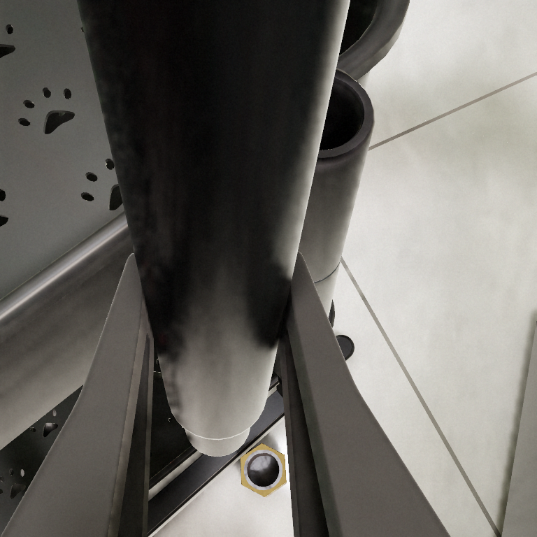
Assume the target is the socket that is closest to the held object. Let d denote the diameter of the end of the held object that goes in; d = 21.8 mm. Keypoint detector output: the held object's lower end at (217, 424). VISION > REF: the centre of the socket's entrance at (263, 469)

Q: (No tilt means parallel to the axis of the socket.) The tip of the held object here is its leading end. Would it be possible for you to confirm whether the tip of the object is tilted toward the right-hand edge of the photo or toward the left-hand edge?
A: It is tilted toward the left-hand edge.

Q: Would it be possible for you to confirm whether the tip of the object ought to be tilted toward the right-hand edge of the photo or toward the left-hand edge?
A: It ought to be tilted toward the right-hand edge.
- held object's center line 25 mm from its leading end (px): (217, 399)
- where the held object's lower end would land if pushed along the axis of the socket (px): (260, 469)
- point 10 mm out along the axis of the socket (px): (262, 469)
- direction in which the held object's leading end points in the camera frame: [-0.07, 0.50, 0.86]

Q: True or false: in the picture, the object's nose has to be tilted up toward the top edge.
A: True
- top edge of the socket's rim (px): (263, 452)
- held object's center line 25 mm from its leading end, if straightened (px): (208, 414)
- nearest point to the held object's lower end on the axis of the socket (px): (223, 424)
